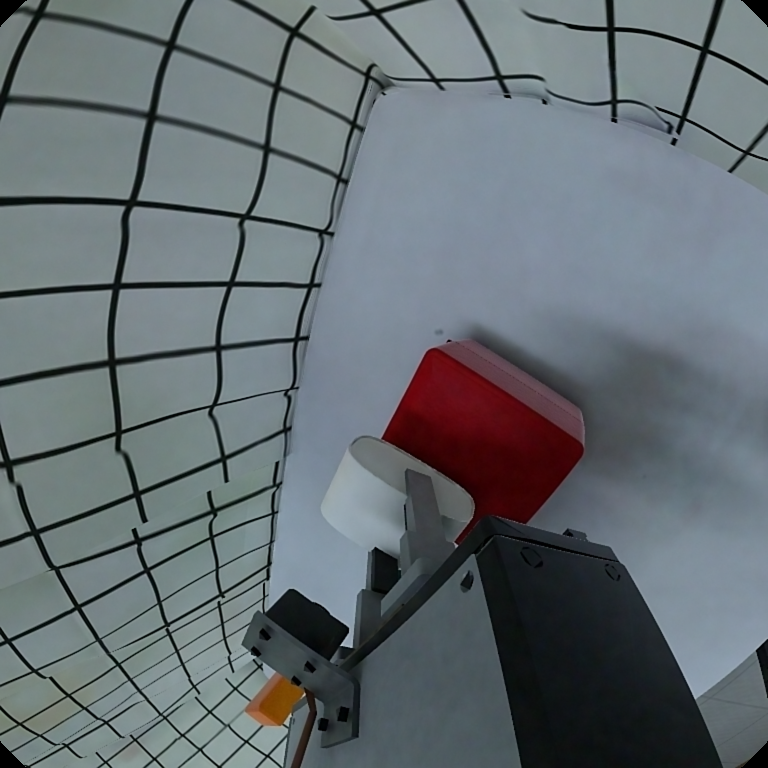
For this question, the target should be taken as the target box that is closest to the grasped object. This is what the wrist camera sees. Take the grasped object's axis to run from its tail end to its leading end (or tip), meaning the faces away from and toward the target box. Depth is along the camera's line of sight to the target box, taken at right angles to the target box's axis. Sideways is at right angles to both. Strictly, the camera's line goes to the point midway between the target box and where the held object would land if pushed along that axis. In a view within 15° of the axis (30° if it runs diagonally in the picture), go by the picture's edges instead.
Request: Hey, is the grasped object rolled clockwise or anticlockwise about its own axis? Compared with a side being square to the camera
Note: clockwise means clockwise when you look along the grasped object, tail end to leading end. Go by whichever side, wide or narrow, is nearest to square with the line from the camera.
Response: Clockwise
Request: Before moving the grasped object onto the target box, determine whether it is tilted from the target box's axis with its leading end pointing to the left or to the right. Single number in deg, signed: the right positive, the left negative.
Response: -9
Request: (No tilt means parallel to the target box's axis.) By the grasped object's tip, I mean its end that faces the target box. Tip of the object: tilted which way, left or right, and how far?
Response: 9° to the left
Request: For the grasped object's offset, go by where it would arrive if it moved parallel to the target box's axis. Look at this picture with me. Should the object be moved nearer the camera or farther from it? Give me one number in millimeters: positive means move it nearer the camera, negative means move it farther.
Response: +20.9 mm
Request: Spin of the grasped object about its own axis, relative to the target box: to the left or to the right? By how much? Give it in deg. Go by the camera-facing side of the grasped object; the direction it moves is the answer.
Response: 0°
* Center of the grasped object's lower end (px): (405, 490)
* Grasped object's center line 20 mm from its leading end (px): (394, 508)
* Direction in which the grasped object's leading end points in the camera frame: [0.32, -0.22, 0.92]
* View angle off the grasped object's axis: 33°
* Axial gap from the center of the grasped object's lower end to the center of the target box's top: 22.5 mm
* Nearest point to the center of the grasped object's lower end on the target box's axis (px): (447, 485)
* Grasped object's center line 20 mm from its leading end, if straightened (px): (388, 506)
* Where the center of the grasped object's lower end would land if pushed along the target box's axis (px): (421, 474)
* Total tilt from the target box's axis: 10°
